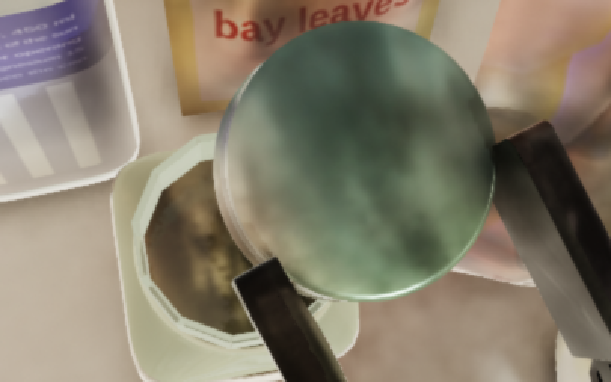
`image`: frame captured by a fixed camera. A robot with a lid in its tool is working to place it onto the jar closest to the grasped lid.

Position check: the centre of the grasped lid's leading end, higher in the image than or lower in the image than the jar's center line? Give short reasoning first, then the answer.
Bottom at [341, 169], jar at [242, 233]
Gap along the axis ≈ 10.1 mm
Pushed straight on, it lands at [333, 184]
Its miss has a component of 50.5 px up in the image
Scale that way ≈ 5.44 px/mm
Offset = 50.5 / 5.44 = 9.3 mm
=> higher
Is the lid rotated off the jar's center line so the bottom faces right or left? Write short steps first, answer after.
Bottom at [341, 169]
10 mm back along its center line: [356, 165]
If it were straight, that would be at [349, 153]
The difference has a component of 6.1 px right
At about 6.17 px/mm, that's 6.1 / 6.17 = 1.0 mm
Its rear end leans asin(1.0 / 10) = 6° that way, so its bottom points left
=> left
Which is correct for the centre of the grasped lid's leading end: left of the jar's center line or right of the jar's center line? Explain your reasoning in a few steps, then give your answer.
Bottom at [341, 169], jar at [242, 233]
Gap along the axis ≈ 10.1 mm
Pushed straight on, it lands at [333, 184]
Its miss has a component of 91.8 px right
Scale that way ≈ 5.56 px/mm
Offset = 91.8 / 5.56 = 16.5 mm
=> right
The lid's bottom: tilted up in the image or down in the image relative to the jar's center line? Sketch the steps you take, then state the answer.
Bottom at [341, 169]
10 mm back along its center line: [356, 165]
If it were straight, that would be at [349, 153]
The difference has a component of 11.1 px down in the image
At about 6.01 px/mm, that's 11.1 / 6.01 = 1.8 mm
Its rear end leans asin(1.8 / 10) = 10° that way, so its bottom points up in the image
=> up
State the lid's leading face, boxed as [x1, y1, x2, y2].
[213, 39, 464, 301]
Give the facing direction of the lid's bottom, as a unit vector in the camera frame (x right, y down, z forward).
[-0.18, 0.02, 0.98]
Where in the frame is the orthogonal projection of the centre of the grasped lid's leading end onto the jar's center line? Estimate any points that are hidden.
[244, 221]
